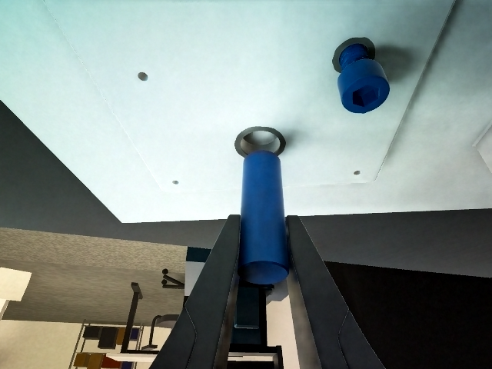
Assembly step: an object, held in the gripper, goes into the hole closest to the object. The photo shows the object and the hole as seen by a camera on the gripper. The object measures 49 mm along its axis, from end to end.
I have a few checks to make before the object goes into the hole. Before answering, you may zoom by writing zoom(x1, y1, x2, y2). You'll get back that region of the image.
zoom(150, 99, 420, 369)
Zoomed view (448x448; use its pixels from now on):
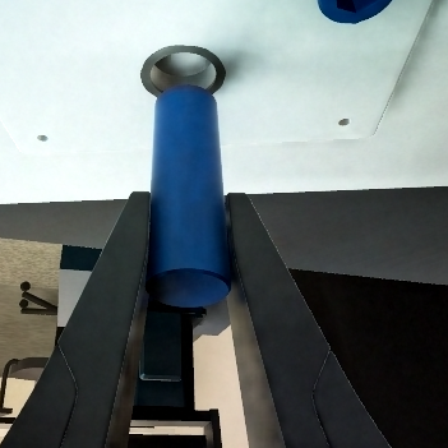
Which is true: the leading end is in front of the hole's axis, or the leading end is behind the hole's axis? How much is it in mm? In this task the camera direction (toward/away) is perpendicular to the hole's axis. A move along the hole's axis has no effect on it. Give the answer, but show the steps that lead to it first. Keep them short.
Leading end at (185, 107), hole at (183, 76)
Gap along the axis ≈ 7.4 mm
Pushed straight in, it lands at (185, 85)
Its miss has a component of 8.7 px away from the viewer
Scale that way ≈ 2.59 px/mm
Offset = 8.7 / 2.59 = 3.4 mm
So: Behind, 3.4 mm
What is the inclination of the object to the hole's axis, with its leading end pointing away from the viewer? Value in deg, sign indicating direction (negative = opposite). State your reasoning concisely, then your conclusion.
Leading end at (185, 107)
30 mm back along its center line: (187, 204)
If it were straight, that would be at (188, 213)
The difference has a component of 7.7 px toward the viewer
At about 2.12 px/mm, that's 7.7 / 2.12 = 3.6 mm
Its tail end leans asin(3.6 / 30) = 7° that way, so its leading end points away from the viewer
So: 7
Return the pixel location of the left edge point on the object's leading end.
(154, 107)
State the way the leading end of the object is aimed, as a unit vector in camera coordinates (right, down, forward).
[0.03, -0.74, 0.67]
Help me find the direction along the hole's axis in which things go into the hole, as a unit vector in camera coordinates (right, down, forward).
[0.01, -0.82, 0.57]
